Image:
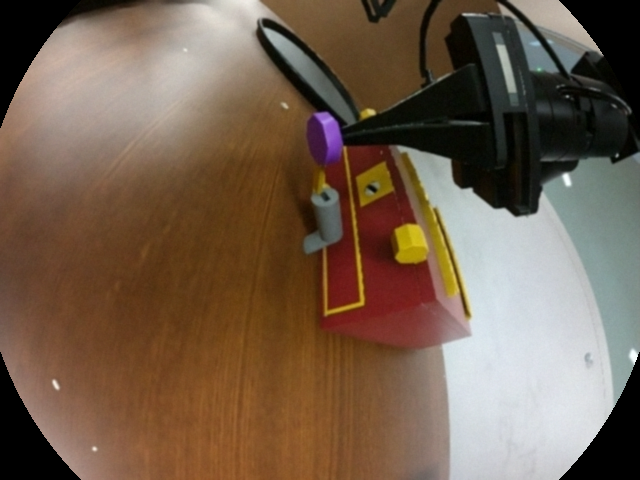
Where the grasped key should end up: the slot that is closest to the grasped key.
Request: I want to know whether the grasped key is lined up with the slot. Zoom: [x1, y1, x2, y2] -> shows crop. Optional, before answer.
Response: [260, 120, 360, 220]
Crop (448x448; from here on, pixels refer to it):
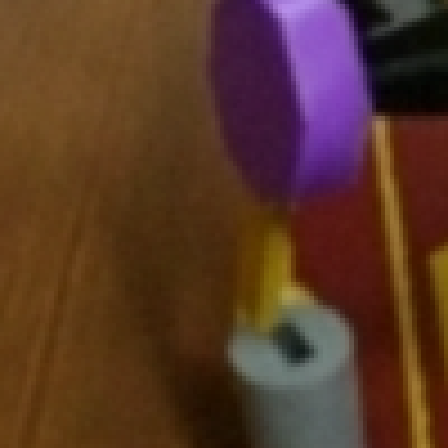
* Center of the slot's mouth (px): (290, 342)
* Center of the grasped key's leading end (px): (254, 323)
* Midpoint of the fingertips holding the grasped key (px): (324, 85)
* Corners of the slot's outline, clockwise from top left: (263, 329), (289, 318), (318, 355), (291, 367)
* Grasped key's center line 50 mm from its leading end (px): (290, 17)
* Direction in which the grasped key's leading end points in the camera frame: [-0.09, 0.51, 0.86]
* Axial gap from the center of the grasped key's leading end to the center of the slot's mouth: 1.9 mm
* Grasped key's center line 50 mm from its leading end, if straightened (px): (187, 0)
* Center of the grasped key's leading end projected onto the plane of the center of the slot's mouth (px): (256, 333)
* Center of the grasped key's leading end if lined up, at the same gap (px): (288, 332)
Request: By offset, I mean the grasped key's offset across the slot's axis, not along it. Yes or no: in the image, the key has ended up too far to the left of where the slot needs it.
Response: Yes
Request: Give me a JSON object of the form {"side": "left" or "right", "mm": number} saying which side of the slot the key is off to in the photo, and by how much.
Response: {"side": "left", "mm": 4.4}
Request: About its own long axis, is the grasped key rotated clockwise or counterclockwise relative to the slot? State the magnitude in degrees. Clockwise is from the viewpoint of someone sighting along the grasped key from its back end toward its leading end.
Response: Unclear from this view: probably between 18° clockwise and 10° counterclockwise. I'd look again from closer, or from another side.
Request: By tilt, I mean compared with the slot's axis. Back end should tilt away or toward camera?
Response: away
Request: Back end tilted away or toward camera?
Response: toward
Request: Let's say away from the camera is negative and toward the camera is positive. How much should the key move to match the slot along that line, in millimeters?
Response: +3.2 mm
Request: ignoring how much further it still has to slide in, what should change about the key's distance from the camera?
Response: make it closer
